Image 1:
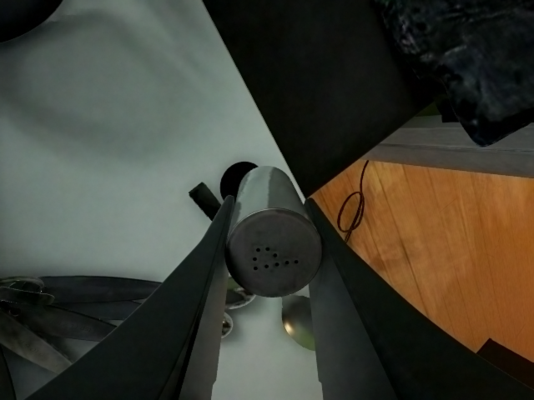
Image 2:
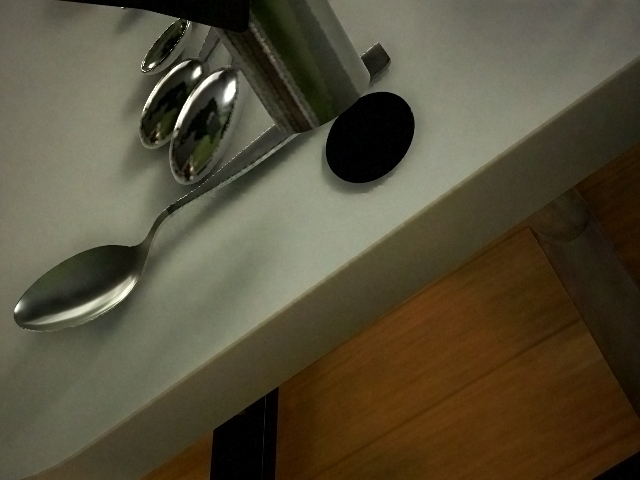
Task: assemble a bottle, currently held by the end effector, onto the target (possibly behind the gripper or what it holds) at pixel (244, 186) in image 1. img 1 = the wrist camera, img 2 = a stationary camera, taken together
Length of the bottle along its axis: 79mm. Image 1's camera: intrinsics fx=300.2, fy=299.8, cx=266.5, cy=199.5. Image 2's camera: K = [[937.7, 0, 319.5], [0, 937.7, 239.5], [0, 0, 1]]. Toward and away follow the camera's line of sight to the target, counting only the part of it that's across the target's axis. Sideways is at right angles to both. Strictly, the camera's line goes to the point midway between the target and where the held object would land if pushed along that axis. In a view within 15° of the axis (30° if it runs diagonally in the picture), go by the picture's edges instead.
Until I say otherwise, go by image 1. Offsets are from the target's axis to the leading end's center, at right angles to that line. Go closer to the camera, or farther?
Closer.
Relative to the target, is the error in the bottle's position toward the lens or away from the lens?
Away from the lens
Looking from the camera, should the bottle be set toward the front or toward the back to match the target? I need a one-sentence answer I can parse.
It should be set toward the front.
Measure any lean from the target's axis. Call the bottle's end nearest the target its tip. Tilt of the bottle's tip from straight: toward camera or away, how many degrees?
Away, 22°
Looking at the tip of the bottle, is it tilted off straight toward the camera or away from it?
Away
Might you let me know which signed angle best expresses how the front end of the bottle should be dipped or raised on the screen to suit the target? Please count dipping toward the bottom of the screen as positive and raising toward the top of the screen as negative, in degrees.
+13°
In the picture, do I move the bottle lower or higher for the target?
Move it lower in the picture.
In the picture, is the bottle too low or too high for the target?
It's too high in the picture.
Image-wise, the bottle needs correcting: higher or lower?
Lower
